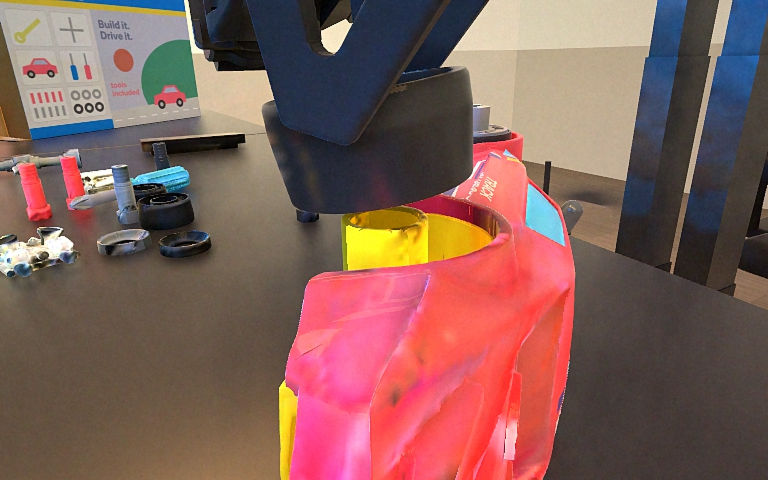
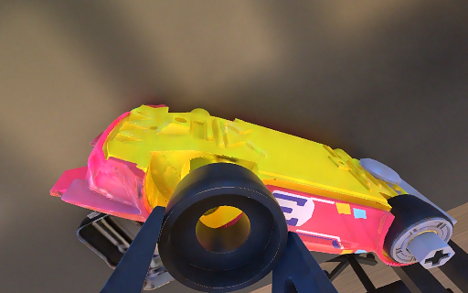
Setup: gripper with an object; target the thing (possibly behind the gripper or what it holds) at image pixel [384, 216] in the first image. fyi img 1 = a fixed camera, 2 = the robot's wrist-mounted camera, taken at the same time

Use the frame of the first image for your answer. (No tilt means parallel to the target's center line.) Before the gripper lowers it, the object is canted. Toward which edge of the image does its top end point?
Left
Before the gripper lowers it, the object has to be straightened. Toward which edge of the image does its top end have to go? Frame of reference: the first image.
Right
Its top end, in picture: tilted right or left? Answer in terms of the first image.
left
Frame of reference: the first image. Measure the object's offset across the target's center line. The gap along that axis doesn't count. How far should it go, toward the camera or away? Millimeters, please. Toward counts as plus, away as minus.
+8.6 mm
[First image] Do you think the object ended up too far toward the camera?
No
